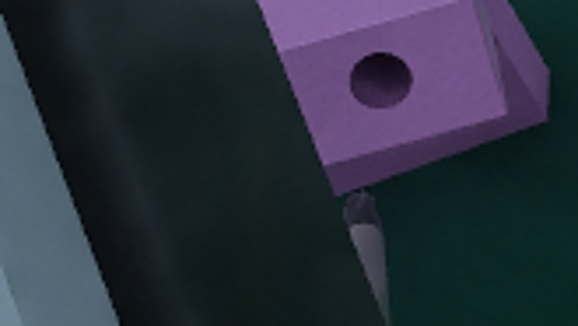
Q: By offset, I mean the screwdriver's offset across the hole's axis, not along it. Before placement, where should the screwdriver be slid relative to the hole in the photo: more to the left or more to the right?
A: It should be slid more to the right.

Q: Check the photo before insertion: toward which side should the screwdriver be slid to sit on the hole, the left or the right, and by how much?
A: The right, 3.6 mm

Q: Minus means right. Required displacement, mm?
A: -3.6 mm

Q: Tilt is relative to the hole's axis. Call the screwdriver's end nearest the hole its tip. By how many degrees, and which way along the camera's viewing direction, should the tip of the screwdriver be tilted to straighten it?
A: 6° toward the camera

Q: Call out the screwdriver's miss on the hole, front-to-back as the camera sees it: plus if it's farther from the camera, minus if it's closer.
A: +4.9 mm
